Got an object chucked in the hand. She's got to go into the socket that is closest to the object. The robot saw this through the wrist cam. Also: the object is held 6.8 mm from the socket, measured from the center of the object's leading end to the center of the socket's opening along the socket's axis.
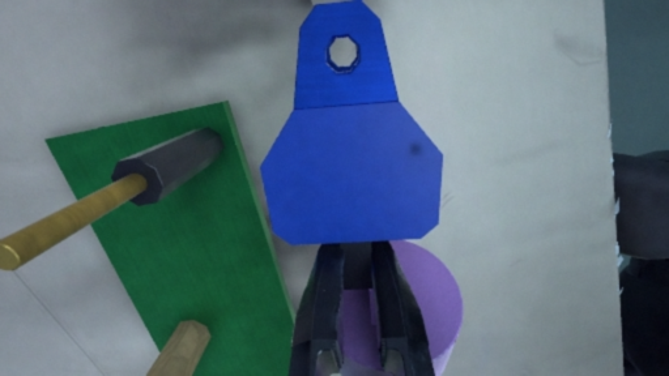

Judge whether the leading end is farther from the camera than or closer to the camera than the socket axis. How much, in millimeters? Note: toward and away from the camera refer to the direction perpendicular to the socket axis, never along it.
farther, 6.8 mm

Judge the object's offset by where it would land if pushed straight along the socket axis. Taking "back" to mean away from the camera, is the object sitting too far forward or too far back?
too far back

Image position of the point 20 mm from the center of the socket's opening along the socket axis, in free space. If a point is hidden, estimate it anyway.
(388, 266)

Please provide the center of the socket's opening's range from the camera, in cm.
14.4 cm

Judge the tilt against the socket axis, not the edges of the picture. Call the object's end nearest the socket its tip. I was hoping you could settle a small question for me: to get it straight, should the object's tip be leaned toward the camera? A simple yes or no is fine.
No

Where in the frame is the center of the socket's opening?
(387, 292)

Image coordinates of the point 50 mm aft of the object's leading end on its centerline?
(350, 164)

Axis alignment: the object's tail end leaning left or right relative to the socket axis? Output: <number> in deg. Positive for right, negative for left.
-1.1

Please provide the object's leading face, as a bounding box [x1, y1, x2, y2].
[343, 252, 373, 290]

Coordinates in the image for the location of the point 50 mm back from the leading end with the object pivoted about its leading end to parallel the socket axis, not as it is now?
(351, 184)

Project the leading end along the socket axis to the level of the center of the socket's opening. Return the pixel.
(358, 278)

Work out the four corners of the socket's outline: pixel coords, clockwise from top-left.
(367, 266), (400, 265), (410, 323), (371, 324)

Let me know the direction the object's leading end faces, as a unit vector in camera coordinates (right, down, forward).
[0.09, 0.90, 0.43]

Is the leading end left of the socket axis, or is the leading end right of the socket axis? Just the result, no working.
left

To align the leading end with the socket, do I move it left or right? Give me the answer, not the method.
right
